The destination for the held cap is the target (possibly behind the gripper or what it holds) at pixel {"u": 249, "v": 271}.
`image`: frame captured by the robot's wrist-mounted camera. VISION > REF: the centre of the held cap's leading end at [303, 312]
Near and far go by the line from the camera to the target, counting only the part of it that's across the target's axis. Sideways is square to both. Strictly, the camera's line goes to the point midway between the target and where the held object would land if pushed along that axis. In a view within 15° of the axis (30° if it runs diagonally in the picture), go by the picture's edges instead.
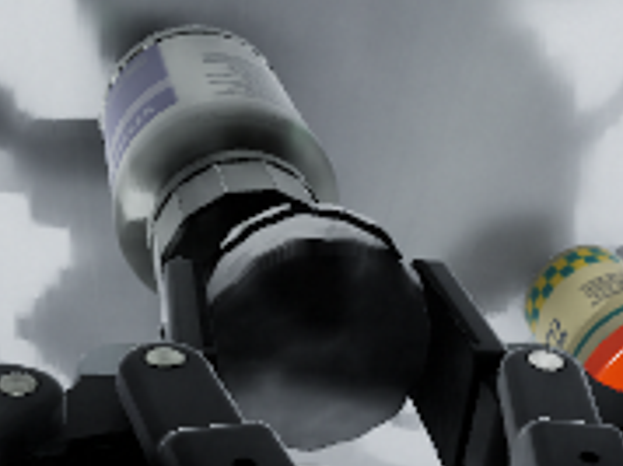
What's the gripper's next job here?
Swing the held cap's back end 11 degrees away from the camera, pivoting on its leading end. Move the held cap 0.63 cm left and 0.36 cm toward the camera. Then slide it straight on.
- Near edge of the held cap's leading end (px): [264, 210]
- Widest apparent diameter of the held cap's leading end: 226 px
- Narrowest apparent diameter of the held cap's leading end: 204 px
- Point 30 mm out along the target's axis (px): [284, 367]
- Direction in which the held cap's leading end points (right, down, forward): [0.00, -0.29, 0.96]
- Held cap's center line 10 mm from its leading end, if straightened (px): [317, 345]
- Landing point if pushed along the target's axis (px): [287, 274]
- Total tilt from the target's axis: 11 degrees
